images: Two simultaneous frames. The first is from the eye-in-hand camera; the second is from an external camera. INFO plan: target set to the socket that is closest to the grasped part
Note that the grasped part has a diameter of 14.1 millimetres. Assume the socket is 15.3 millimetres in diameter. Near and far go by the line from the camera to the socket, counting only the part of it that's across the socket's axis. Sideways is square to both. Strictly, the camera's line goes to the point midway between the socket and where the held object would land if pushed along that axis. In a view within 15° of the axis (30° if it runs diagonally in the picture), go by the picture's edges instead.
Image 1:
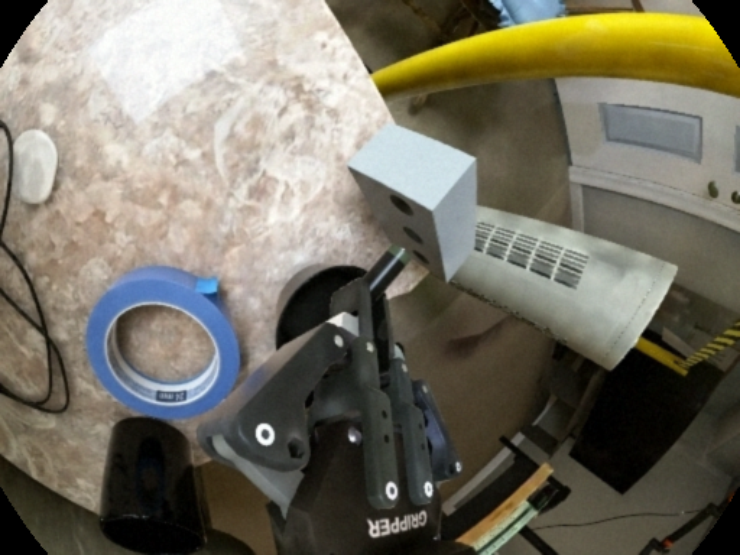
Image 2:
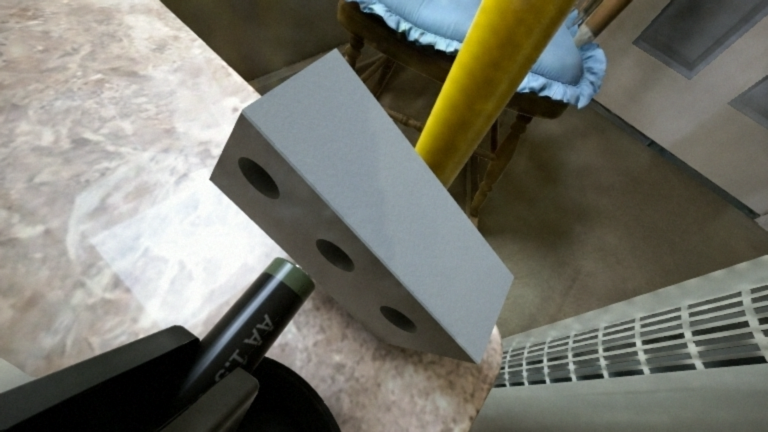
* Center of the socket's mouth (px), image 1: (412, 235)
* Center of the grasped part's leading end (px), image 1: (402, 249)
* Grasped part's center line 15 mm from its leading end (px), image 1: (385, 270)
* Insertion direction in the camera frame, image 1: [0.64, -0.76, 0.07]
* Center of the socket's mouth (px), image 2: (334, 255)
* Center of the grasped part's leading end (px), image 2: (298, 269)
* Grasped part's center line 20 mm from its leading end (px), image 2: (247, 331)
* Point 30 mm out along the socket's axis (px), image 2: (267, 337)
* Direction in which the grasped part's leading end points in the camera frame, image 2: [0.51, -0.70, 0.51]
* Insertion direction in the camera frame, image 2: [0.52, -0.67, 0.53]
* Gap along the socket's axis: 12.3 mm
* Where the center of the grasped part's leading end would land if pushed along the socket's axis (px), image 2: (325, 238)
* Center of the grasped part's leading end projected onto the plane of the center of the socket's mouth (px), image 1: (416, 233)
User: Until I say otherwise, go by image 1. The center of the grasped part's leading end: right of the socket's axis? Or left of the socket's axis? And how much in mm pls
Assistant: 0.8 mm right
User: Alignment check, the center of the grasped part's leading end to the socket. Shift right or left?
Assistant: Left
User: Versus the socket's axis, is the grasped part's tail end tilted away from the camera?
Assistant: Yes
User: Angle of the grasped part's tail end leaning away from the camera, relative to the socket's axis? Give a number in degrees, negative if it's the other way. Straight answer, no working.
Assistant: 2.0
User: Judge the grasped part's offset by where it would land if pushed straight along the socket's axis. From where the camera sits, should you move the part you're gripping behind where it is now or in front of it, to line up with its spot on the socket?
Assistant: Behind
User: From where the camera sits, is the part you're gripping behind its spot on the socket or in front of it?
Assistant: In front
